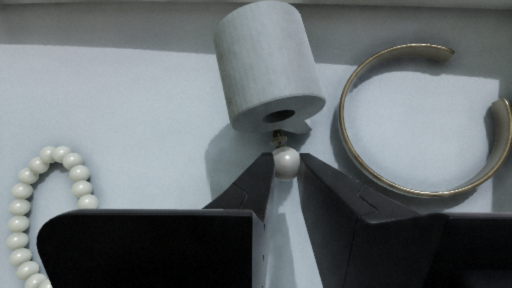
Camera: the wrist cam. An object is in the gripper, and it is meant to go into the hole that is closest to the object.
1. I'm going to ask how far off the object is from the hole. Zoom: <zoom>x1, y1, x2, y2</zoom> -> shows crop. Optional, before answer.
<zoom>210, 90, 340, 220</zoom>
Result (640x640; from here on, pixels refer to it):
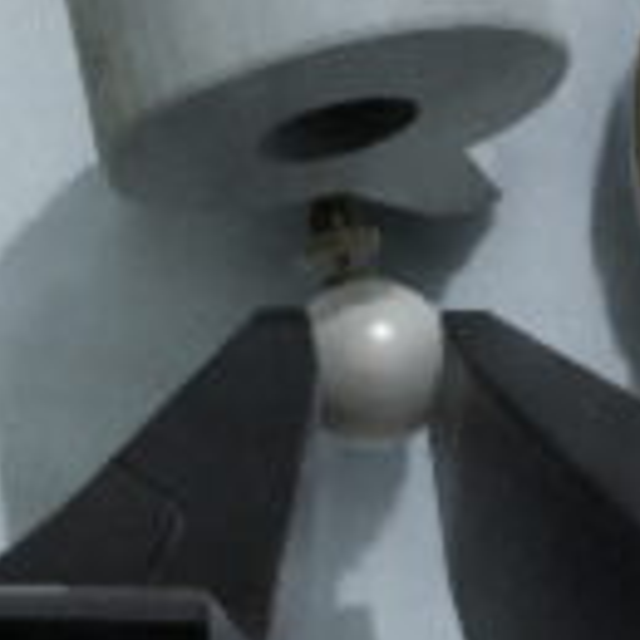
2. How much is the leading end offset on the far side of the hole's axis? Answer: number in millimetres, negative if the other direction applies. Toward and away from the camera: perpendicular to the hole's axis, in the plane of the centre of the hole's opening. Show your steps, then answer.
Leading end at x=325, y=199, hole at x=336, y=131
Gap along the axis ≈ 2.3 mm
Pushed straight in, it lands at x=318, y=172
Its miss has a component of 35.0 px to the far side
Scale that way ≈ 3.71 px/mm
Offset = 35.0 / 3.71 = 9.4 mm
=> 9.4
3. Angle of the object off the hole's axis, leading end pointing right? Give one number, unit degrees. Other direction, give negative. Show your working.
Leading end at x=325, y=199
20 mm back along its center line: x=390, y=436
If it were straight, that would be at x=385, y=440
The difference has a component of 6.4 px right
At about 13.0 px/mm, that's 6.4 / 13.0 = 0.5 mm
Its back end leans asin(0.5 / 20) = 1° that way, so its leading end points left
=> -1
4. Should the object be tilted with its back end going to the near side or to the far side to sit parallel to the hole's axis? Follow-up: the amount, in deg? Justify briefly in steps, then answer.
If it were straight, the object would be seen about 75° from end-on
It's seen about 71° from end-on
Its back end leans 75 - 71 = 4° to the near side, so its leading end points to the far side
=> Far side, 4°
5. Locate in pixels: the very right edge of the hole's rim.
x=420, y=109
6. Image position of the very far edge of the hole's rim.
x=341, y=155
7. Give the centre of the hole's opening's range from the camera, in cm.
10.4 cm
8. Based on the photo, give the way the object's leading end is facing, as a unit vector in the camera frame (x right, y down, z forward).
[-0.23, -0.93, 0.30]
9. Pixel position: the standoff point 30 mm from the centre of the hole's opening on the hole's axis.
x=437, y=530
